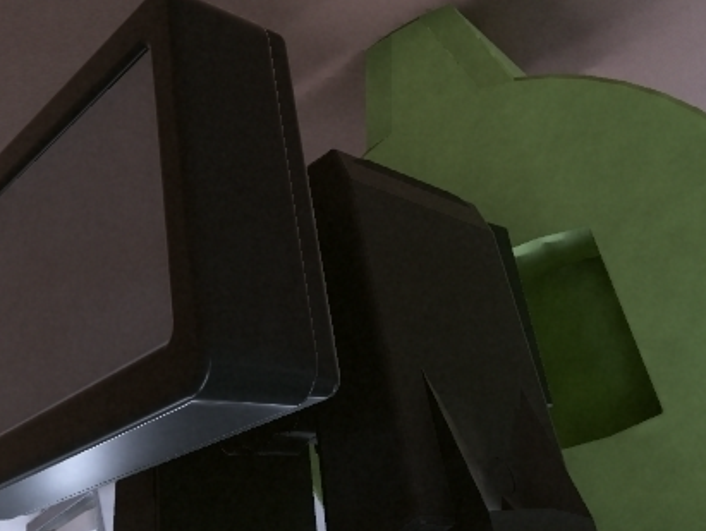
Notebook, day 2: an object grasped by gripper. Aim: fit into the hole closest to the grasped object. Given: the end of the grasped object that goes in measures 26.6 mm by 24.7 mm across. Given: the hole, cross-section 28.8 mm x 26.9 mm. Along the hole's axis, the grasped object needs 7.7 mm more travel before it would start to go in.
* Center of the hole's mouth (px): [519, 351]
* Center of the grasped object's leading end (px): [446, 345]
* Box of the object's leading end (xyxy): [360, 226, 555, 456]
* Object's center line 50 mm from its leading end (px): [110, 297]
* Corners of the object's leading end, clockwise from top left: [360, 298], [507, 226], [555, 406], [389, 456]
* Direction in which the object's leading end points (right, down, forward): [0.76, 0.18, 0.63]
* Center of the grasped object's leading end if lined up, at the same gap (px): [500, 350]
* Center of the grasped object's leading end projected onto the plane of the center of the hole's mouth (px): [467, 347]
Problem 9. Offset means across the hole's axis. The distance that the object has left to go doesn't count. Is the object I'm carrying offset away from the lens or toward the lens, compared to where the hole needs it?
It's offset away from the lens.
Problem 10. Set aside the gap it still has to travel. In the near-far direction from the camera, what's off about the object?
It's too far from the camera.
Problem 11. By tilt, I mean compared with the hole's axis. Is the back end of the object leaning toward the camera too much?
No
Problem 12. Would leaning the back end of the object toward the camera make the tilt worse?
No
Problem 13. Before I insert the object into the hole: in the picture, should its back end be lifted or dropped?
Dropped
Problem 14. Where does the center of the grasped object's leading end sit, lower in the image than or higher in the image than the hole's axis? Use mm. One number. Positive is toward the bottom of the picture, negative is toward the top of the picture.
-0.1
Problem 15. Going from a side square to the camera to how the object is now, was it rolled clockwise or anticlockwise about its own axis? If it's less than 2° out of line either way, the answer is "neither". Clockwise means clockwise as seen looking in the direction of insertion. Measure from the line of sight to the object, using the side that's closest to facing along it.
Anticlockwise
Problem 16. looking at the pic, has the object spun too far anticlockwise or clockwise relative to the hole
clockwise
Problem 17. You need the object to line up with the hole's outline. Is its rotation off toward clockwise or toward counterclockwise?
It's off toward clockwise.
